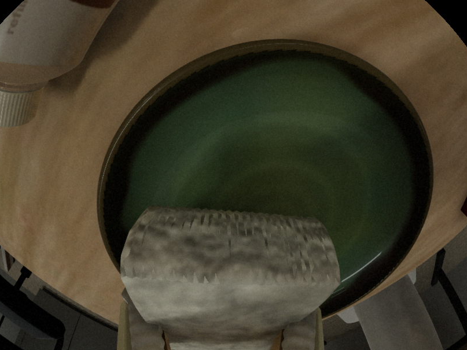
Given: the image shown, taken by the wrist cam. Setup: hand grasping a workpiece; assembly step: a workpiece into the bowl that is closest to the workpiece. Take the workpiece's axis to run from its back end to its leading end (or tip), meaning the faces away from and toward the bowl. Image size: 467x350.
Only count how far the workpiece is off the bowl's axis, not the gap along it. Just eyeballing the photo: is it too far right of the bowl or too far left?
It's too far left.
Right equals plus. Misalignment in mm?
-36 mm
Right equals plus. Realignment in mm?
36 mm
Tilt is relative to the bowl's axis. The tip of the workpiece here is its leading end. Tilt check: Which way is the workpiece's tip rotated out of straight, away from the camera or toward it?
The tip is rotated 4° toward the camera.
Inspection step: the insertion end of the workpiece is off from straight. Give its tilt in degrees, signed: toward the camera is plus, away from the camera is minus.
4°
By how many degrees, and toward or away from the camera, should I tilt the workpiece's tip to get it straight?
4 degrees, away from the camera.
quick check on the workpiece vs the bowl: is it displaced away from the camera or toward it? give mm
away from the camera, 5 mm
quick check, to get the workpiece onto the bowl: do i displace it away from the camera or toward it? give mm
toward the camera, 5 mm
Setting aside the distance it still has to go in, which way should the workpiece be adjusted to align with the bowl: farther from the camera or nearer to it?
Nearer
